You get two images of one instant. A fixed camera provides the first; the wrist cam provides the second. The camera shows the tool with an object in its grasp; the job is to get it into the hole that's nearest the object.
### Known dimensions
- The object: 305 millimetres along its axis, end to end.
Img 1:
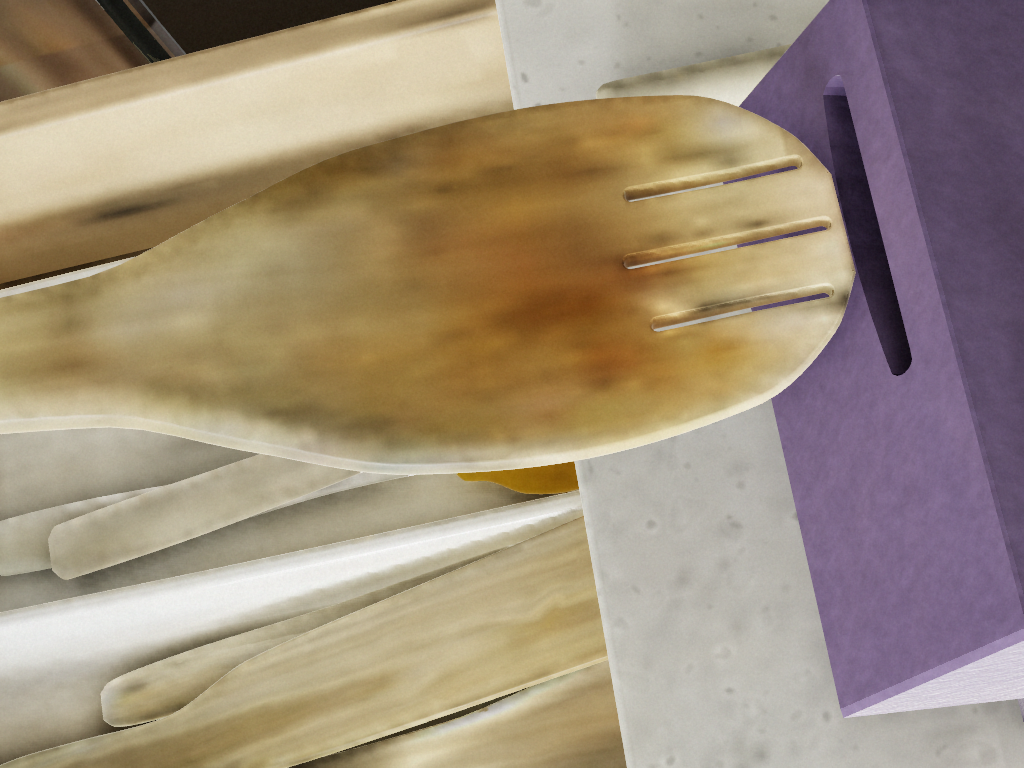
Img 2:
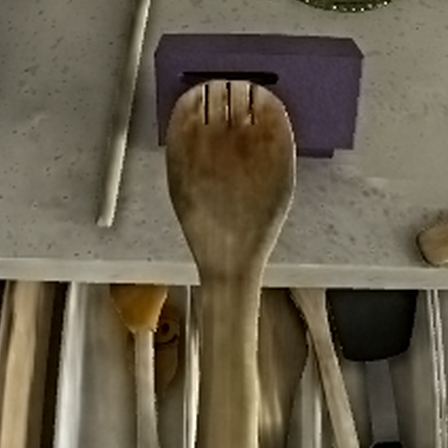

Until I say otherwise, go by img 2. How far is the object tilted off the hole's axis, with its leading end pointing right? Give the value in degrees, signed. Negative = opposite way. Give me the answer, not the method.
-1
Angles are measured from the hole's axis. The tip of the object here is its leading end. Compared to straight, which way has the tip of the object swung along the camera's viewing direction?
Toward the camera
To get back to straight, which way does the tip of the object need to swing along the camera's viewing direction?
Away from the camera
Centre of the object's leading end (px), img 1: x=843, y=224
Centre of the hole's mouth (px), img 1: x=862, y=225
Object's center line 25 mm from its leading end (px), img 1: x=672, y=253
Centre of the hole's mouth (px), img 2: x=228, y=79
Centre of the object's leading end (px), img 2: x=228, y=81
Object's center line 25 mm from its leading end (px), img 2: x=227, y=118
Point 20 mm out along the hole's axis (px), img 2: x=228, y=94
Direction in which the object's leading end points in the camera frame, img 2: [-0.01, -0.85, 0.52]
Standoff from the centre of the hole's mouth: 3.2 mm
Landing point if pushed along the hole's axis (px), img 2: x=228, y=79
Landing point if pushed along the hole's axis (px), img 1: x=862, y=224
